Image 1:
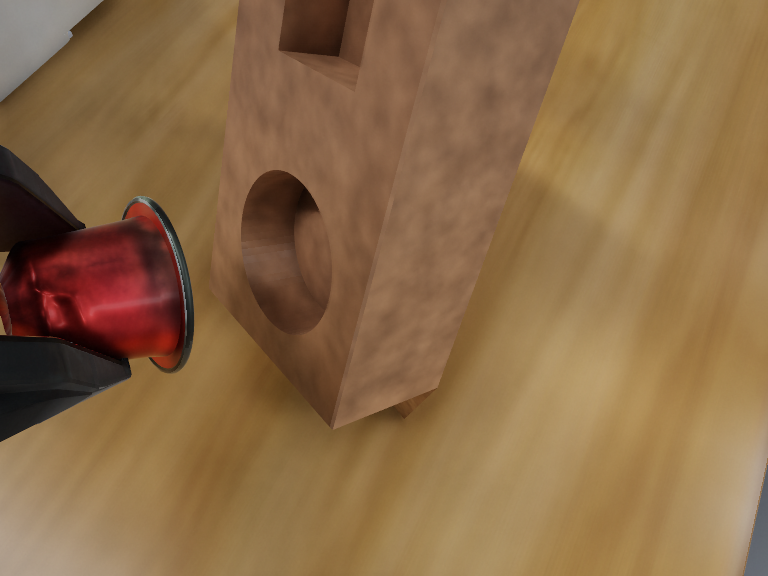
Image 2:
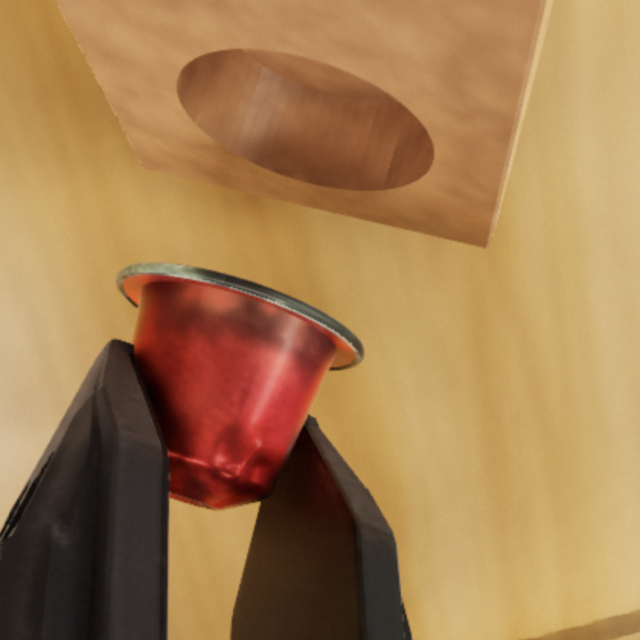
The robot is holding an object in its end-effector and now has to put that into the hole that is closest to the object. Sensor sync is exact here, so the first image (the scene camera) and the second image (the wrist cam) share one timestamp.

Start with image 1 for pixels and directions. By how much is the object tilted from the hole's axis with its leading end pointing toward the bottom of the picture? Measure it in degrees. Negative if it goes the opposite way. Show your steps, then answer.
Leading end at (157, 285)
20 mm back along its center line: (50, 303)
If it were straight, that would be at (51, 303)
The difference has a component of 0.2 px toward the top of the picture
At about 5.38 px/mm, that's 0.2 / 5.38 = 0.0 mm
Its tail end leans asin(0.0 / 20) = 0° that way
So: 0
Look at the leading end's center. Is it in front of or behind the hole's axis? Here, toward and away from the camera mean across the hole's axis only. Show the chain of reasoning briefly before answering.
Image 1: leading end at (157, 285), hole at (282, 254)
Image 2: leading end at (241, 314), hole at (304, 127)
Let g be the gap along the axis, d the offset away from image 1's camera, and s the offset downward in image 1
s ≈ 2.5 mm
In image 1 it looks 26.3 mm out along the axis: 0.86 g + 0.52 d - 0.01 s = 26.3
In image 2 it looks -0.4 mm across the axis (right is positive): -0.68 d + 0.74 s = -0.4
Solving: g = 28.6 mm, d = 3.3 mm
So: behind
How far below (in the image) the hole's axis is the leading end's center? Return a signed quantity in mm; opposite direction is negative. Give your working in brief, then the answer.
Leading end at (157, 285), hole at (282, 254)
Gap along the axis ≈ 28.7 mm
Pushed straight in, it lands at (276, 265)
Its miss has a component of 10.5 px toward the bottom of the picture
Scale that way ≈ 4.23 px/mm
Offset = 10.5 / 4.23 = 2.5 mm
So: 2.5
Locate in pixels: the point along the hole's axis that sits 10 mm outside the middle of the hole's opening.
(243, 260)
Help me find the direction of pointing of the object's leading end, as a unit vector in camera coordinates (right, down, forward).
[0.75, -0.17, 0.64]
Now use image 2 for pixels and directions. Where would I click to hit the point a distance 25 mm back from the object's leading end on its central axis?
(187, 481)
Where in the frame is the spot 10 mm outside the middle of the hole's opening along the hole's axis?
(284, 188)
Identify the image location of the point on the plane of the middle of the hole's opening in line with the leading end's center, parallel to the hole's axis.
(297, 137)
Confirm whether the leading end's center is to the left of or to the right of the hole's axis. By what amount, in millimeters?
left, 0.4 mm
